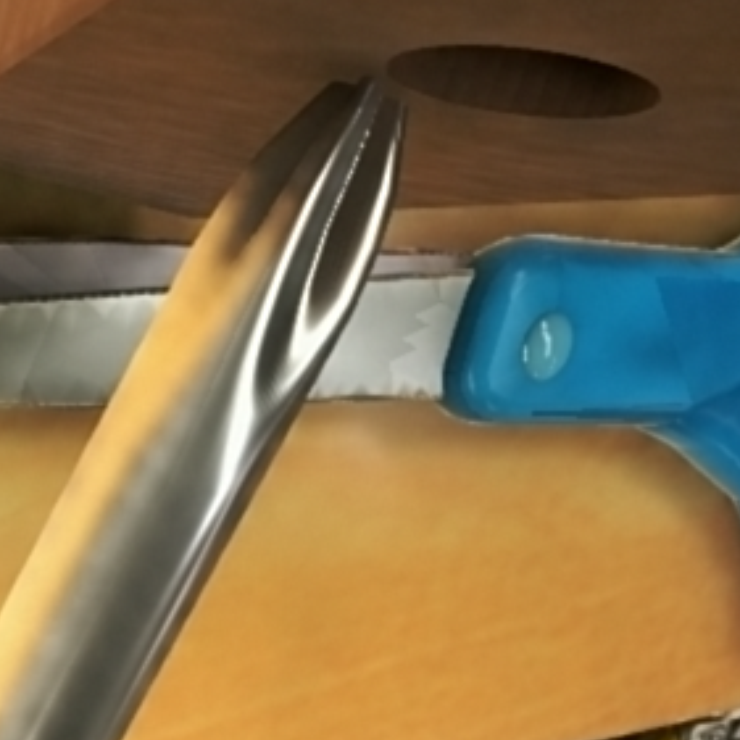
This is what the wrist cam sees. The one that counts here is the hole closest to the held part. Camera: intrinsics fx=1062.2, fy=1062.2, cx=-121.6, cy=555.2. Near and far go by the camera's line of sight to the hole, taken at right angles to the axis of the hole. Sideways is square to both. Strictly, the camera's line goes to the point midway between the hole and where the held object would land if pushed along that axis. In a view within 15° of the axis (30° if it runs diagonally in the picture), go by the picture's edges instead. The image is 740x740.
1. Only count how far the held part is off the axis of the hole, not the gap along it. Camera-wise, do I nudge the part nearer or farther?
nearer
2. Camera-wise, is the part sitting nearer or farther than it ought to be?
farther
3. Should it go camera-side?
Yes.
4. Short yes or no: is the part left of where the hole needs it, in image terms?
Yes
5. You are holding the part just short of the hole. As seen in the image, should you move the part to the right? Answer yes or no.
Yes
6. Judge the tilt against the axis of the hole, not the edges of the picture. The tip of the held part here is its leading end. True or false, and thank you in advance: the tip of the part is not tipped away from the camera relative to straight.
False
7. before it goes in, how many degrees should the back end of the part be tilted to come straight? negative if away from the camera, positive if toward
-13°
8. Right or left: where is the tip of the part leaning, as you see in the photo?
right
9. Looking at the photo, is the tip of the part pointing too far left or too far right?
It's pointing too far right.
